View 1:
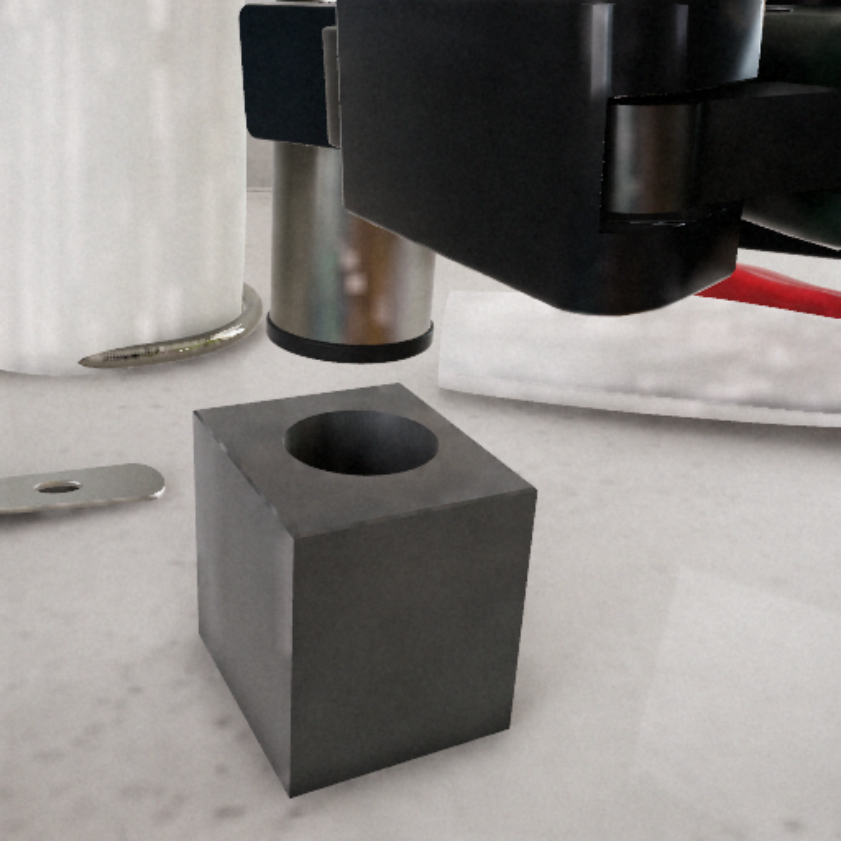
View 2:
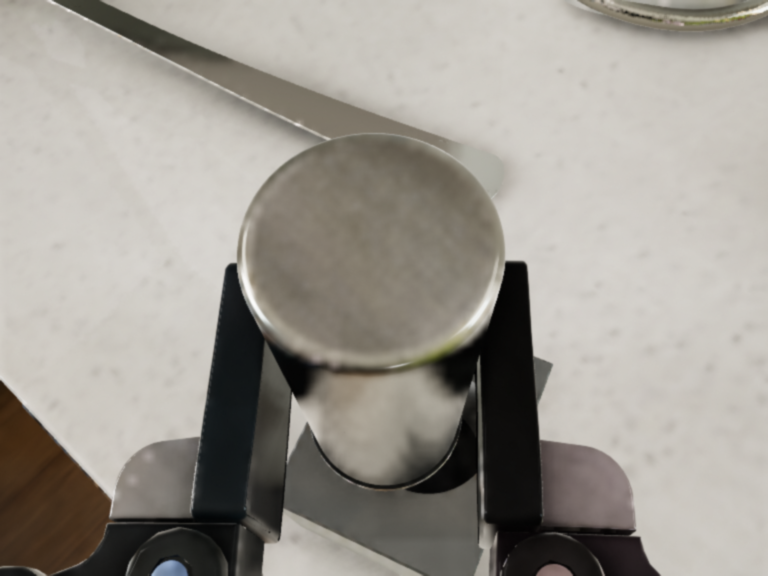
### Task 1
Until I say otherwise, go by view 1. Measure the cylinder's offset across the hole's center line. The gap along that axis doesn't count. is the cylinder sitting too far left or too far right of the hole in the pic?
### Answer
too far left
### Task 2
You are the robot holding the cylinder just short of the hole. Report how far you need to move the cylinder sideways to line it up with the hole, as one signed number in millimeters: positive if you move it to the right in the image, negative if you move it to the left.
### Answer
+3.2 mm
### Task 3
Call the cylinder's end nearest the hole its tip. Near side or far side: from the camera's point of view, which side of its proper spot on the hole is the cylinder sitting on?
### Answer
Near side
